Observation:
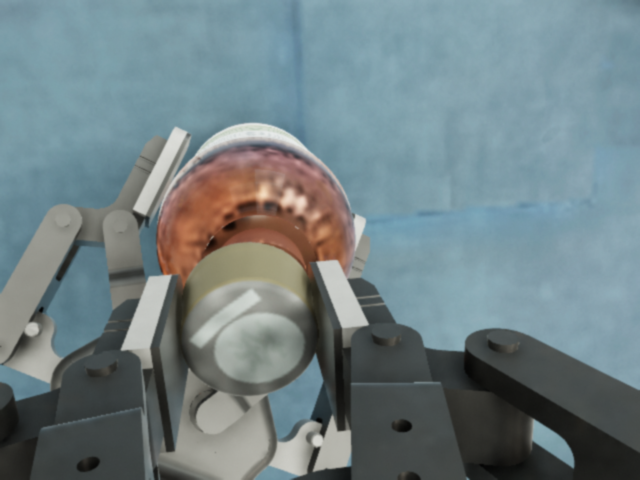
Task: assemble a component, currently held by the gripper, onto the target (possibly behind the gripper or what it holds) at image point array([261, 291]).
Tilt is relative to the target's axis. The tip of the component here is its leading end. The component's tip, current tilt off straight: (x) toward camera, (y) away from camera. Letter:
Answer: x

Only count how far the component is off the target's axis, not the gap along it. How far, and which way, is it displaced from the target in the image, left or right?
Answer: 3.0 mm left
